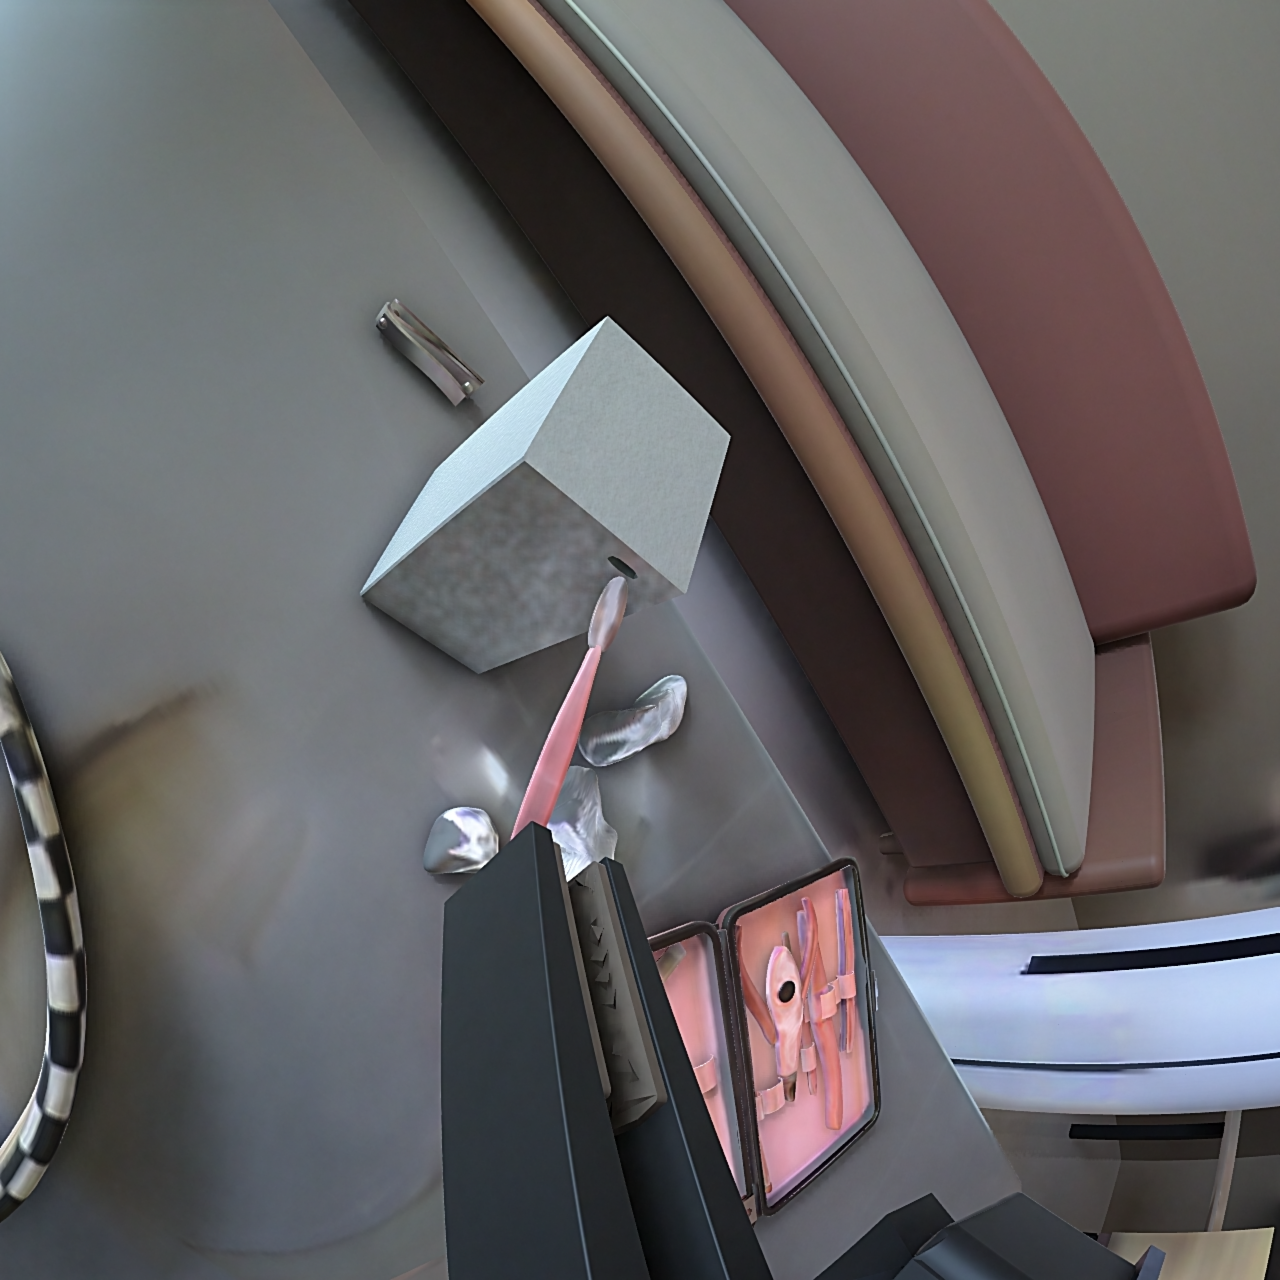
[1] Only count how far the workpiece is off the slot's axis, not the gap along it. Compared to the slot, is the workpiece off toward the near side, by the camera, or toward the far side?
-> Toward the far side, 2.1 mm.
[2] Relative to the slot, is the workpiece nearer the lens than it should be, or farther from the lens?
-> Farther
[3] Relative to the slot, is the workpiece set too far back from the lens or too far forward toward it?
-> Too far back from the lens, 2.1 mm.
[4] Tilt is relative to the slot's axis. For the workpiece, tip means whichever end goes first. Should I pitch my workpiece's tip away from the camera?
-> Yes.
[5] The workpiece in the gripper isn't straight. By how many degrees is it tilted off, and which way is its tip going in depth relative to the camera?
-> 11°, tip toward the camera
